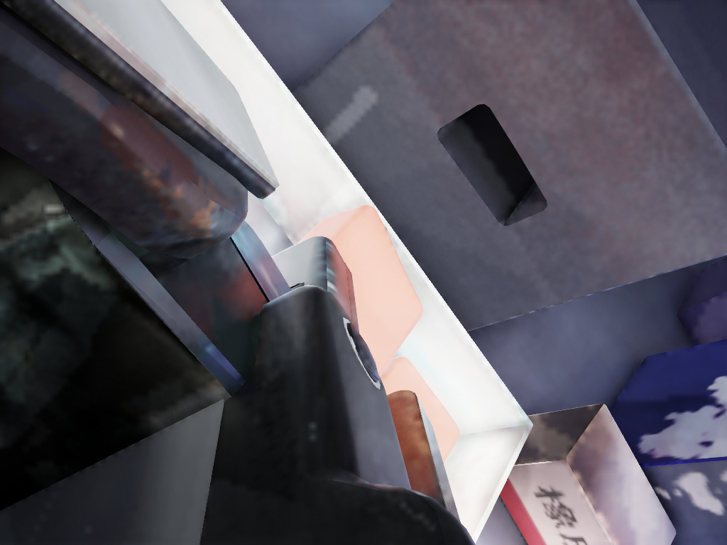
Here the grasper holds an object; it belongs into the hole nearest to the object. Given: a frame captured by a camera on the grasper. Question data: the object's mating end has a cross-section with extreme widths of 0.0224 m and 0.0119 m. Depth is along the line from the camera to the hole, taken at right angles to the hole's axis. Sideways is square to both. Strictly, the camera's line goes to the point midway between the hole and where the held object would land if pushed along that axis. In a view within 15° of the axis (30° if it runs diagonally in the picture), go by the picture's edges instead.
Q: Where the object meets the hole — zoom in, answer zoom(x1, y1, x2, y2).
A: zoom(250, 40, 580, 370)
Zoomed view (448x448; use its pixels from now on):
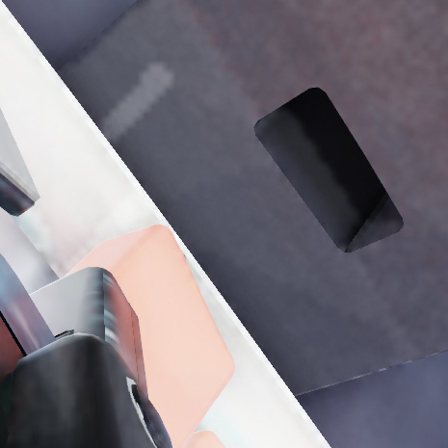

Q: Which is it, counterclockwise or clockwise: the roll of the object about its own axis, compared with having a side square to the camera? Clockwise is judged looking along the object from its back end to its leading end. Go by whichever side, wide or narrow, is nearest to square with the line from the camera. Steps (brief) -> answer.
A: Across its leading end, its midline runs from x=132, y=227 to x=213, y=373
Square to the camera, that would run from x=107, y=246 to x=242, y=359
So it's rolled about 28° clockwise
Answer: clockwise

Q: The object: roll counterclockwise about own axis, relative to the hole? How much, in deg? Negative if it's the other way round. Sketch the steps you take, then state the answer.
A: Across its leading end, its midline runs from x=132, y=227 to x=213, y=373
Matched to the hole, that would run from x=121, y=233 to x=226, y=369
So it's rolled about 11° clockwise
Answer: -11

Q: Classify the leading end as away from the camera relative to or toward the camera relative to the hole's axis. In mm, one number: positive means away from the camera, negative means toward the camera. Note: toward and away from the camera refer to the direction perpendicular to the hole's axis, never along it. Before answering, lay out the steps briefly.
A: Leading end at x=174, y=302, hole at x=331, y=174
Gap along the axis ≈ 30.9 mm
Pushed straight in, it lands at x=278, y=183
Its miss has a component of 41.2 px away from the camera
Scale that way ≈ 5.6 px/mm
Offset = 41.2 / 5.6 = 7.4 mm
Answer: +7.4

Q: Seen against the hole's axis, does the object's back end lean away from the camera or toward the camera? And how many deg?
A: toward, 5 deg

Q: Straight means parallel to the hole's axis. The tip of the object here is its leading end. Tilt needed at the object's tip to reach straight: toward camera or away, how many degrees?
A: Toward, 5°

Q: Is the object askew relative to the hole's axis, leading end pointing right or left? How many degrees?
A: left, 1 deg

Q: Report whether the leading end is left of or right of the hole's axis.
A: left

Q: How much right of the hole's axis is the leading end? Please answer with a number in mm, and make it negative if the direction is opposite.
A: -4.9
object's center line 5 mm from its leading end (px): x=156, y=324
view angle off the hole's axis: 37 deg
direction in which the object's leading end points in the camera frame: [0.46, -0.55, 0.70]
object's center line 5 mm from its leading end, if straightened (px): x=154, y=325
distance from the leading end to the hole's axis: 8.9 mm
